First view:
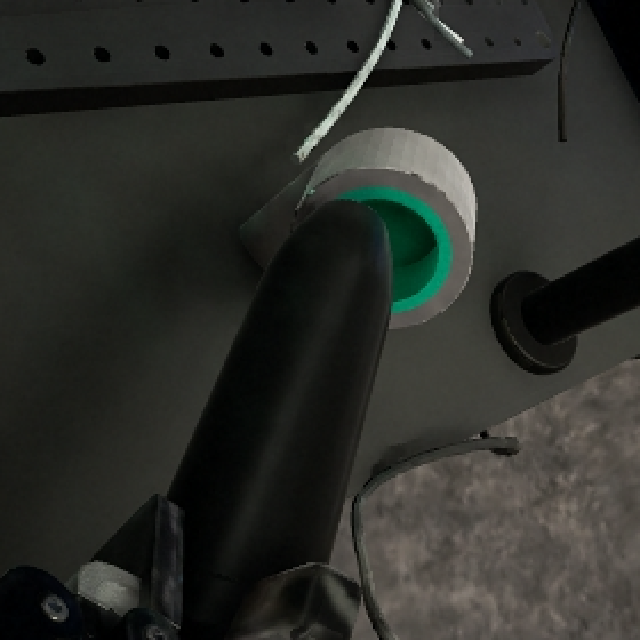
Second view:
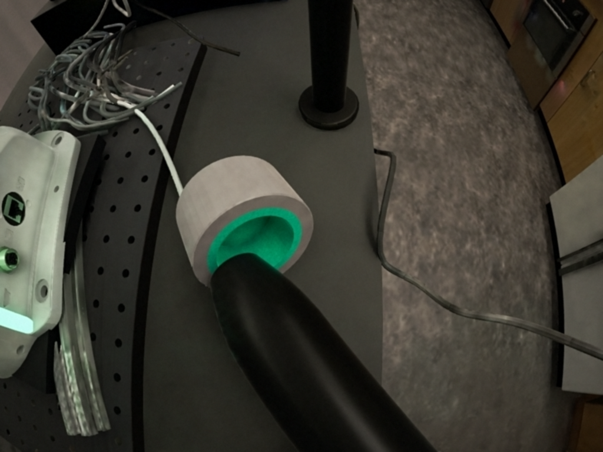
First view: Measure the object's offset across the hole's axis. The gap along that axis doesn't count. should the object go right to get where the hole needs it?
yes

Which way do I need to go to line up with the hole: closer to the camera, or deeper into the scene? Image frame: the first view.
Deeper into the scene.

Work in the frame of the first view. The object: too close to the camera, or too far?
Too close

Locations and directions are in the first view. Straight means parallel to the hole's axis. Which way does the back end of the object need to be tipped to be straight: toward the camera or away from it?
The back end needs to be tipped toward the camera.

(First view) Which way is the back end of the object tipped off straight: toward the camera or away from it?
The back end is tipped away from the camera.

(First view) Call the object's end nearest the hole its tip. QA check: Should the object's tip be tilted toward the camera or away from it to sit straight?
The tip should be tilted 10° away from the camera.
